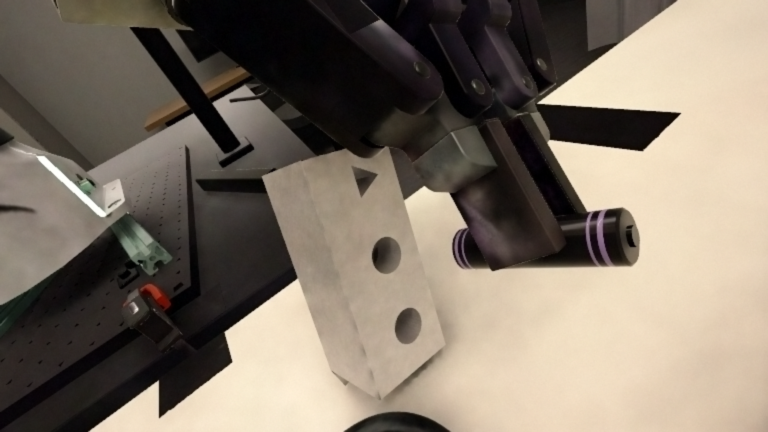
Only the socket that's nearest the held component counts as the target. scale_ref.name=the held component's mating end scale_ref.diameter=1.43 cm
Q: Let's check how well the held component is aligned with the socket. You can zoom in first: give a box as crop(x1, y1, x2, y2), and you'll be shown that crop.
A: crop(250, 20, 640, 410)
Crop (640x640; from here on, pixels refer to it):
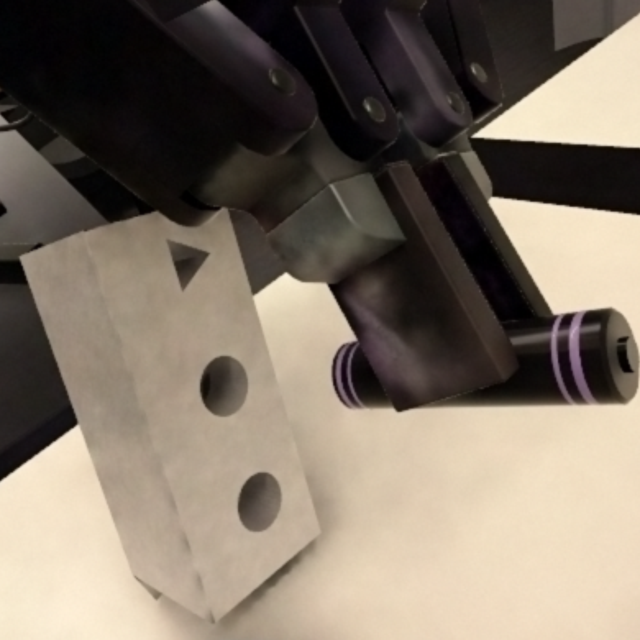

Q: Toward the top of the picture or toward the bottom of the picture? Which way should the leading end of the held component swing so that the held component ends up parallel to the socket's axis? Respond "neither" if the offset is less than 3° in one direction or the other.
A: up

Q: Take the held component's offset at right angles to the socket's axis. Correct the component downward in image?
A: Yes

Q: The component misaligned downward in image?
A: No

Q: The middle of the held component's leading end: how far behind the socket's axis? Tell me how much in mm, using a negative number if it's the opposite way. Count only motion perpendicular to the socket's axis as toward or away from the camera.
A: 7.5

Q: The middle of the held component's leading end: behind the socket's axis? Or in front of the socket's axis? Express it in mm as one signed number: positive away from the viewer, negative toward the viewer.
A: 7.5

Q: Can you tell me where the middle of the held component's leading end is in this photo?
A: [351, 375]

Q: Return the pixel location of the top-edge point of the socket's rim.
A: [226, 355]

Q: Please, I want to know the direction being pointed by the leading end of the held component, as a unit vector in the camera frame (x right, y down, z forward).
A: [-0.62, 0.13, 0.77]

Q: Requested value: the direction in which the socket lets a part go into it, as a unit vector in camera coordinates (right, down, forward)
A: [-0.61, 0.04, 0.79]

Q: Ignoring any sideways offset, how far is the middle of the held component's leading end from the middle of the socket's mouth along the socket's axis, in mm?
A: 33.4 mm

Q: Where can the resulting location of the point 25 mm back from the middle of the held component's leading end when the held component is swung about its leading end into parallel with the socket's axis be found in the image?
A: [464, 380]

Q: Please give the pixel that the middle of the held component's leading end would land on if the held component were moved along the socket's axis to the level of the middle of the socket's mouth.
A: [248, 371]
